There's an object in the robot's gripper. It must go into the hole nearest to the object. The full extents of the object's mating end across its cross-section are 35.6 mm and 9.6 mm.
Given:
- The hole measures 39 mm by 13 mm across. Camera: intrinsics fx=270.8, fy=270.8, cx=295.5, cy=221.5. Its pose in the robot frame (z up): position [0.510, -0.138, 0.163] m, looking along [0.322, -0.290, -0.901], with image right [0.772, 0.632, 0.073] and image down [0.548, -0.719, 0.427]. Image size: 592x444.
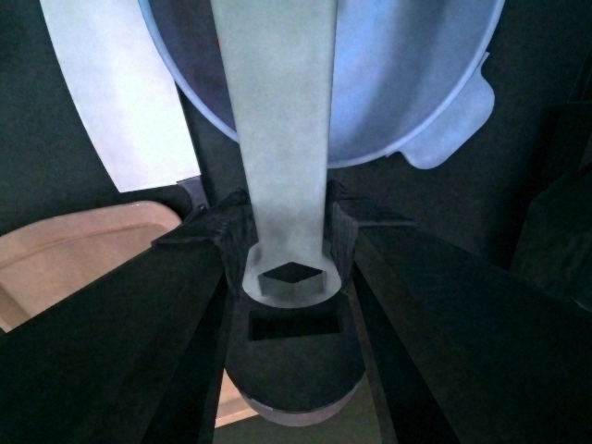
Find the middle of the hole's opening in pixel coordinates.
[295, 321]
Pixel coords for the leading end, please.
[294, 298]
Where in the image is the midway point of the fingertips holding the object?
[287, 195]
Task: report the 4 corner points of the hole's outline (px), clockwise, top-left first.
[249, 310], [338, 302], [345, 332], [247, 341]
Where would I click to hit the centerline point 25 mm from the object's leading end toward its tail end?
[292, 264]
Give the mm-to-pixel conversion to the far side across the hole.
2.3
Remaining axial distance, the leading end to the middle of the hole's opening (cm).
0.35 cm
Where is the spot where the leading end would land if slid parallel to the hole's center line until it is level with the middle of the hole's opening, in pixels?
[294, 302]
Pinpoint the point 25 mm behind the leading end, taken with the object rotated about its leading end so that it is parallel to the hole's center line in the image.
[292, 264]
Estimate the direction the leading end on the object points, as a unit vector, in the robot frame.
[0.64, -0.69, -0.34]
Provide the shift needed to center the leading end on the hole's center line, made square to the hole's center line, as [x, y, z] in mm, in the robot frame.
[1.7, -2.3, 7.9]
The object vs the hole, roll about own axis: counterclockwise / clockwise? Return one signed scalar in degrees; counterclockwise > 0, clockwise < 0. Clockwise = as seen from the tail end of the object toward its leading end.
-2
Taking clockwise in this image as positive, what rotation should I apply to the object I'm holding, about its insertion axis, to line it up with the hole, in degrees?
-2°
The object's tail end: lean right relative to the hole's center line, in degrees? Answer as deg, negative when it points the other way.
0
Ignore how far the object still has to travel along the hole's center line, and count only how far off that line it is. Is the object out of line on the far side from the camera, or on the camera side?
On the far side from the camera, 8.4 mm.
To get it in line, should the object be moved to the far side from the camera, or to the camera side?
To the camera side, 8.4 mm.
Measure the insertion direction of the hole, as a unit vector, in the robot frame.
[0.63, -0.70, -0.34]
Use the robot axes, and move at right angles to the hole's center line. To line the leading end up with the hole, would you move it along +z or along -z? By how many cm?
0.79 cm +z
